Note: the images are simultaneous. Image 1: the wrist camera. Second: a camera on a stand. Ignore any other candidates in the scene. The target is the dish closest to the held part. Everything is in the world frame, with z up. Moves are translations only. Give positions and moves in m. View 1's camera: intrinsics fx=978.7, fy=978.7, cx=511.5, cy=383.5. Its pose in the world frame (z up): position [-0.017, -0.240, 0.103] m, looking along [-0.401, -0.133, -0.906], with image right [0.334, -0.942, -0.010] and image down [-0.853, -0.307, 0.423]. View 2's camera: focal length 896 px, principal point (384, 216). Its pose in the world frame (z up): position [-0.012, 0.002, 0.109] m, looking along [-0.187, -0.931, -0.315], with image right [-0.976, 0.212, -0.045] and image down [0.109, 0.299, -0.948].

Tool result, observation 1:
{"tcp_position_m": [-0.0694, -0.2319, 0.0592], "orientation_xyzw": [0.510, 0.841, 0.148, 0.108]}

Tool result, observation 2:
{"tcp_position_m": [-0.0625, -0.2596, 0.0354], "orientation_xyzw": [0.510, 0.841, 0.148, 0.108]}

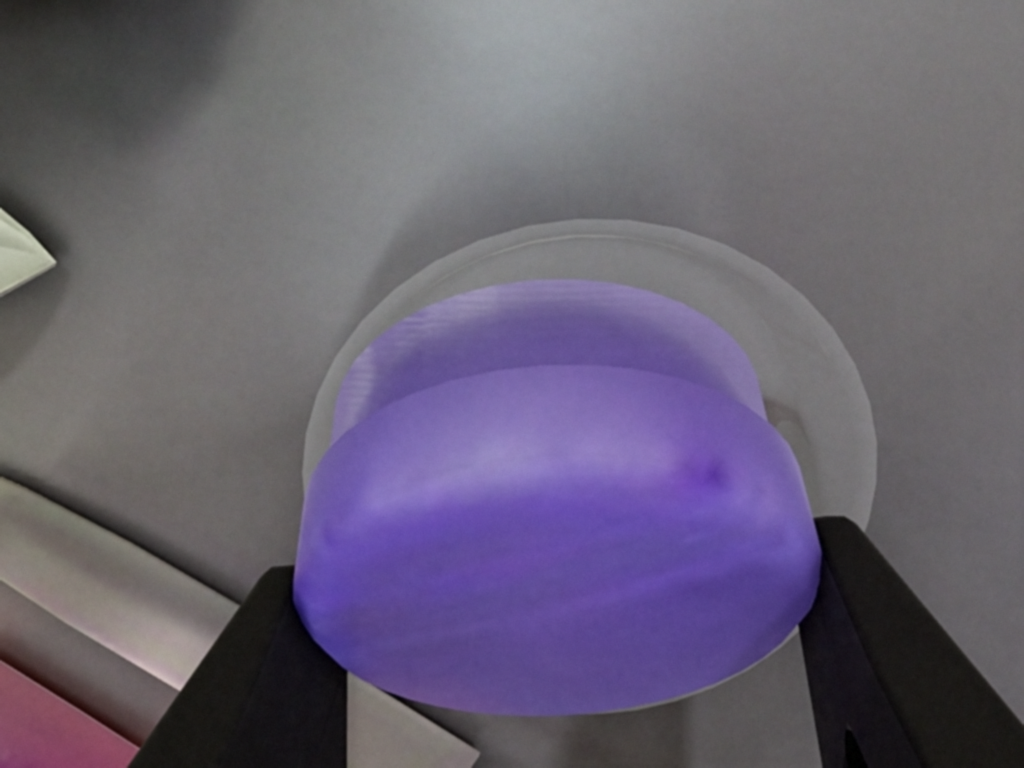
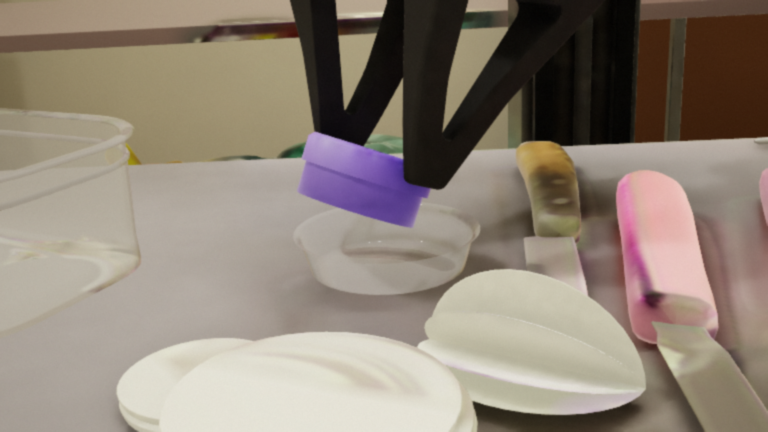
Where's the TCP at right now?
[-0.0625, -0.2596, 0.0354]

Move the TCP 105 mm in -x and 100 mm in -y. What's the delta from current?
[-0.1050, -0.1000, 0.0000]

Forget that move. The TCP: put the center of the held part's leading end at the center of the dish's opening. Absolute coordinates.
[-0.0739, -0.2687, 0.0241]

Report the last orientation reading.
[0.510, 0.841, 0.148, 0.108]
